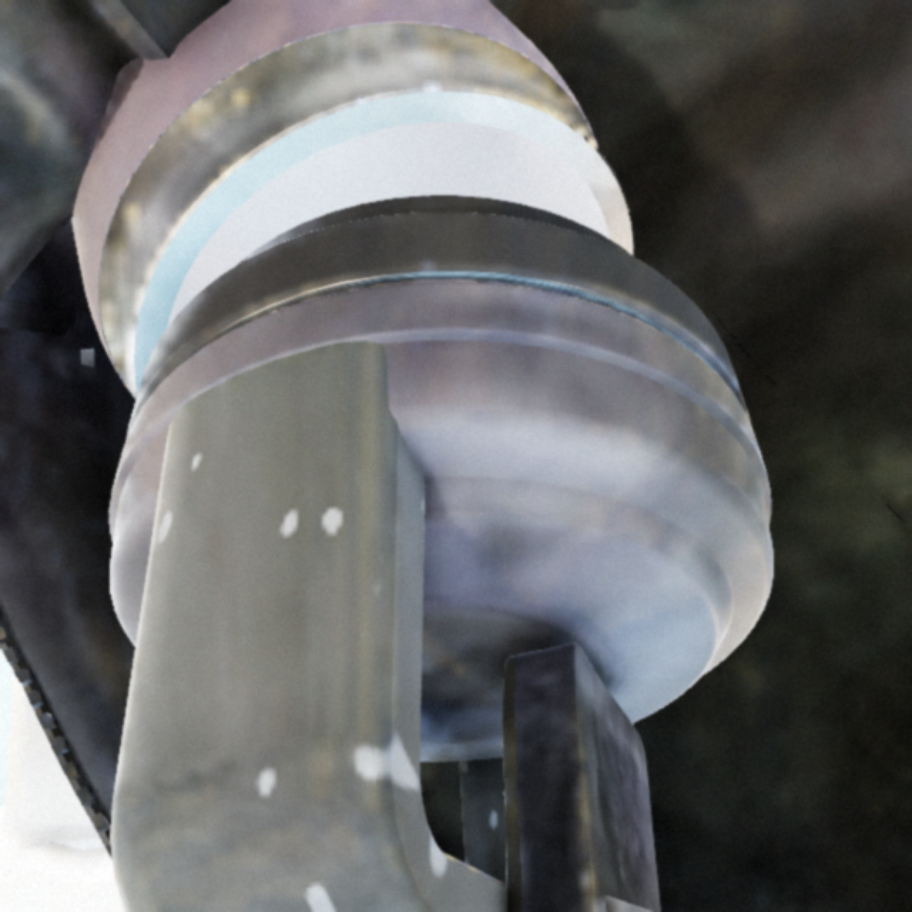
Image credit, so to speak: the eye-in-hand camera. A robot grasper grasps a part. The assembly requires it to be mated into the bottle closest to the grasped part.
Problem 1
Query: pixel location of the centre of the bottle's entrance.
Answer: [404, 345]
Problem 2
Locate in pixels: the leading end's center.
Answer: [440, 411]
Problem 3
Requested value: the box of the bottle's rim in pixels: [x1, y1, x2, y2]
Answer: [163, 121, 611, 503]
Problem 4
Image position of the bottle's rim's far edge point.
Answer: [469, 465]
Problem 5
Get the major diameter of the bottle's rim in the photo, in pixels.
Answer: 475 px
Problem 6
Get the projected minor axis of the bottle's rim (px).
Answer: 348 px
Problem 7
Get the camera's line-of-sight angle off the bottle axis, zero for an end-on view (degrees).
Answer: 45°
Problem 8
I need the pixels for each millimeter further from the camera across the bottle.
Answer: 4.7
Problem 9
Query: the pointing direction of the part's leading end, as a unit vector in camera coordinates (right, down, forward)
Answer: [-0.03, -0.78, 0.63]
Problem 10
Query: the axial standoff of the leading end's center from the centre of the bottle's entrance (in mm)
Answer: 15.5 mm
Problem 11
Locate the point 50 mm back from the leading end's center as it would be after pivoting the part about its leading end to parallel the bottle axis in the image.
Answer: [616, 736]
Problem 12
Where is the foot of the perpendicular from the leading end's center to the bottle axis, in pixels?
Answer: [442, 414]
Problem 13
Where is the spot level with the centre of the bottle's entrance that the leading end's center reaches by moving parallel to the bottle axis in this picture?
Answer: [402, 342]
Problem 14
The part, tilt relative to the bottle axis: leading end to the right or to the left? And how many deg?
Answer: right, 20°
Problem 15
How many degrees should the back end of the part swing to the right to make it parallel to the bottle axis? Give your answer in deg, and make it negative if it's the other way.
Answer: +20
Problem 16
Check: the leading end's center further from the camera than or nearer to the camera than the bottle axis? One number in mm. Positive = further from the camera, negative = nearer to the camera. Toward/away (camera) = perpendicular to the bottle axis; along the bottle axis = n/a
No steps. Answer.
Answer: -0.8
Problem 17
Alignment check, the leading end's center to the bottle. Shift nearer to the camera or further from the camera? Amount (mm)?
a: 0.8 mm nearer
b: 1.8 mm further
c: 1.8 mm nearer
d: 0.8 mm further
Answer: d
